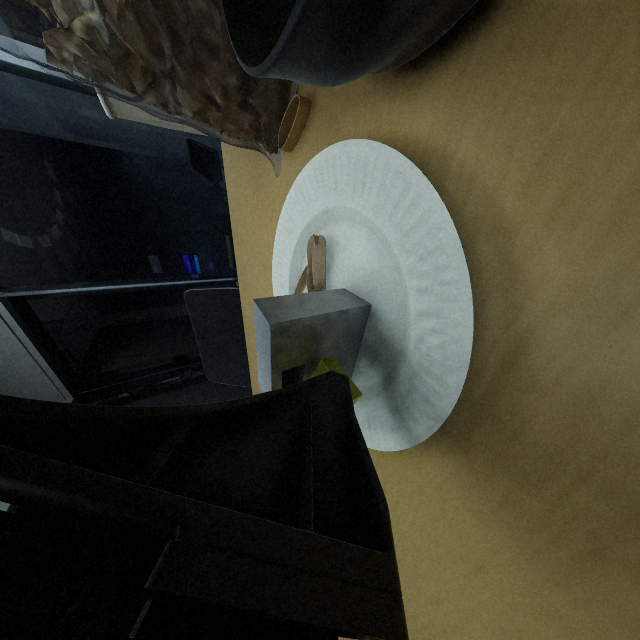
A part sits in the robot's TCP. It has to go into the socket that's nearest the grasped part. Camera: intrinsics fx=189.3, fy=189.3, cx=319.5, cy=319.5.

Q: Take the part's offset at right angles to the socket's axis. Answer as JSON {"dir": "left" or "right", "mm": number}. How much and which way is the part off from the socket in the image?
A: {"dir": "right", "mm": 20.7}
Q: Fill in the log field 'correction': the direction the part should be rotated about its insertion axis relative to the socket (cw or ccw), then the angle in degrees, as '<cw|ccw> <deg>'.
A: ccw 15
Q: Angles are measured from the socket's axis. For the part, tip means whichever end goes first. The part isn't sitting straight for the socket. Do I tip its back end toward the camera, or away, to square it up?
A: Toward
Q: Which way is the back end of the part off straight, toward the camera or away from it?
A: Away from the camera, by 12°.
